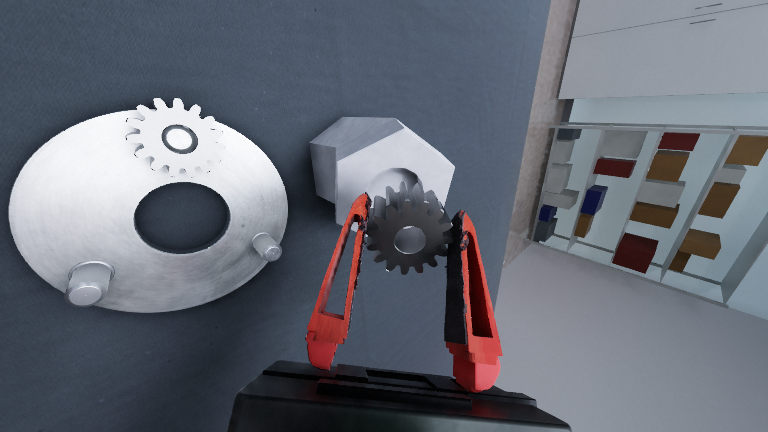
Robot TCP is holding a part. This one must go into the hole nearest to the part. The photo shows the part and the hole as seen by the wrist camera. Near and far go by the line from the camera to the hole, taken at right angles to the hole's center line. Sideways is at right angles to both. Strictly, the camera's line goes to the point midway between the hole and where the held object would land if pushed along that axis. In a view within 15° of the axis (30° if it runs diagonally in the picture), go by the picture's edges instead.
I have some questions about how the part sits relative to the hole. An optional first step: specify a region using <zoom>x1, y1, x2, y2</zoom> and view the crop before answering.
<zoom>270, 120, 470, 320</zoom>
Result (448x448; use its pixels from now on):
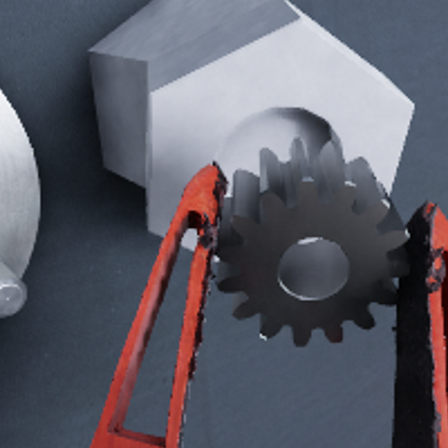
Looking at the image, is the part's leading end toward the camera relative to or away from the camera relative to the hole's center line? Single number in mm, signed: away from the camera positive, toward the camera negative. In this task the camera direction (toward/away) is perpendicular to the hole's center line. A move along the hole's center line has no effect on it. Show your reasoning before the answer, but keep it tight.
Leading end at [303, 216], hole at [278, 169]
Gap along the axis ≈ 45.2 mm
Pushed straight in, it lands at [268, 138]
Its miss has a component of 32.7 px toward the camera
Scale that way ≈ 2.66 px/mm
Offset = 32.7 / 2.66 = 12.3 mm
Final answer: -12.3
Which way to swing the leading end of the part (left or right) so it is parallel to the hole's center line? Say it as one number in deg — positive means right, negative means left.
-6
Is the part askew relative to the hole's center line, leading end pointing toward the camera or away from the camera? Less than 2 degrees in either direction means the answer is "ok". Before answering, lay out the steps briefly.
Leading end at [303, 216]
20 mm back along its center line: [310, 256]
If it were straight, that would be at [325, 265]
The difference has a component of 12.1 px toward the camera
At about 3.35 px/mm, that's 12.1 / 3.35 = 3.6 mm
Its rear end leans asin(3.6 / 20) = 10° that way, so its leading end points away from the camera
Final answer: away
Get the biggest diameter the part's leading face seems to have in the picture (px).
167 px
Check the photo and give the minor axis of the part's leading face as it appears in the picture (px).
147 px
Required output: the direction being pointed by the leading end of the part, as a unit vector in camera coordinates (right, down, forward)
[-0.01, -0.45, 0.89]
